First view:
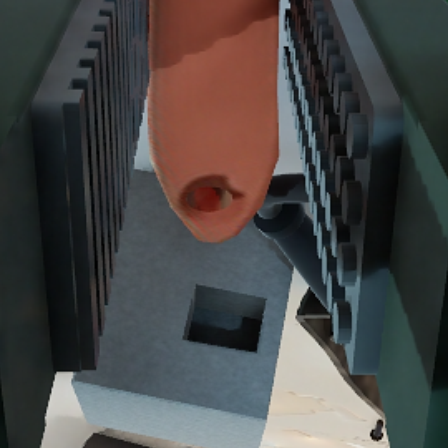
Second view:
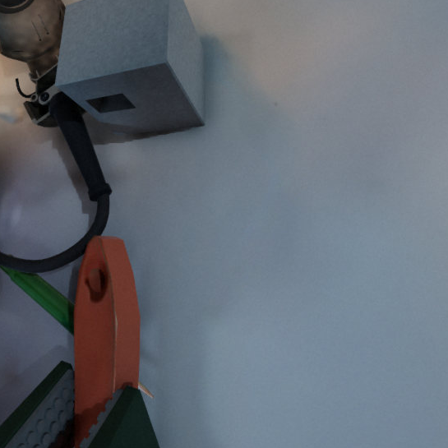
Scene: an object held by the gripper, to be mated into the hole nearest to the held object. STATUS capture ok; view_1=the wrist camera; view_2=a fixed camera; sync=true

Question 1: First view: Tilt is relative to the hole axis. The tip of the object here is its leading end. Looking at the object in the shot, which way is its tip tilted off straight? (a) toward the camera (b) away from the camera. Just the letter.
a

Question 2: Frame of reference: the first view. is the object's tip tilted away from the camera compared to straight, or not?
no

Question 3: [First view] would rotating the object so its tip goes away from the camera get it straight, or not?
yes

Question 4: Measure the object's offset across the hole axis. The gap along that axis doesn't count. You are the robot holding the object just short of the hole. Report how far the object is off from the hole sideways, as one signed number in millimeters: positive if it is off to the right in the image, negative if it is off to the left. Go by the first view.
-4 mm

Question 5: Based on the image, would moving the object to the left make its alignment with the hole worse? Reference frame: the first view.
Yes

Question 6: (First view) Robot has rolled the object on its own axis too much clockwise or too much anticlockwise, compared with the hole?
anticlockwise

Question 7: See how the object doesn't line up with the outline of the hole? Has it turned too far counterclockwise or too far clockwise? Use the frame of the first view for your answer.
counterclockwise
